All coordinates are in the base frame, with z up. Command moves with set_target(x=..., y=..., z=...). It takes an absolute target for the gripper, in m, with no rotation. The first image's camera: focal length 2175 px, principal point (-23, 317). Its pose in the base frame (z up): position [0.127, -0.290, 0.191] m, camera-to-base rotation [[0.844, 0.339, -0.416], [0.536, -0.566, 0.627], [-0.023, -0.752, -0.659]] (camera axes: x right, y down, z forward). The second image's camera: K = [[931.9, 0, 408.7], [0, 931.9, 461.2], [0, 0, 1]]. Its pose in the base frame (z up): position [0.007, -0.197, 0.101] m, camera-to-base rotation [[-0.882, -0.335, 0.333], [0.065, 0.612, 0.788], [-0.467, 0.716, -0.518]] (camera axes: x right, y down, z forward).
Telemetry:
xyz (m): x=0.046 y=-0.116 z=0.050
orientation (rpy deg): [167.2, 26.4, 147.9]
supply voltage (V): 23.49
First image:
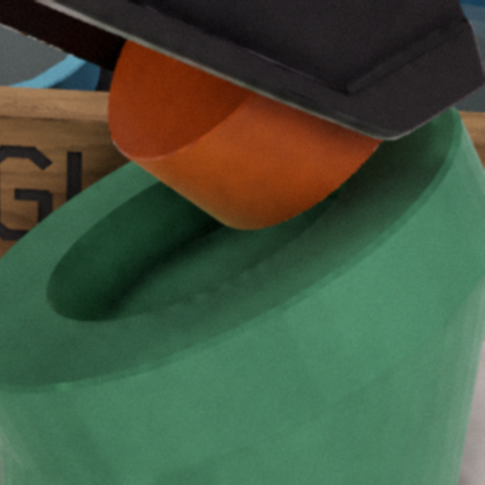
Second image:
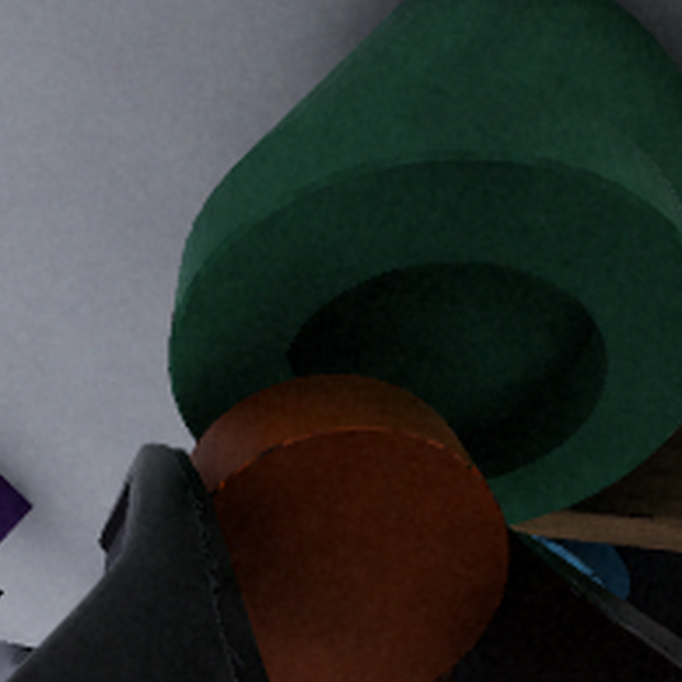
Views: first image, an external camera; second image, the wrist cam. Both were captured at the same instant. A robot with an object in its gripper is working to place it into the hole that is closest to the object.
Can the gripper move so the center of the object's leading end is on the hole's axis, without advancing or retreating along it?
set_target(x=0.033, y=-0.127, z=0.042)
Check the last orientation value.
[167.2, 26.4, 147.9]
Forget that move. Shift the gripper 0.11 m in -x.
set_target(x=-0.064, y=-0.116, z=0.050)
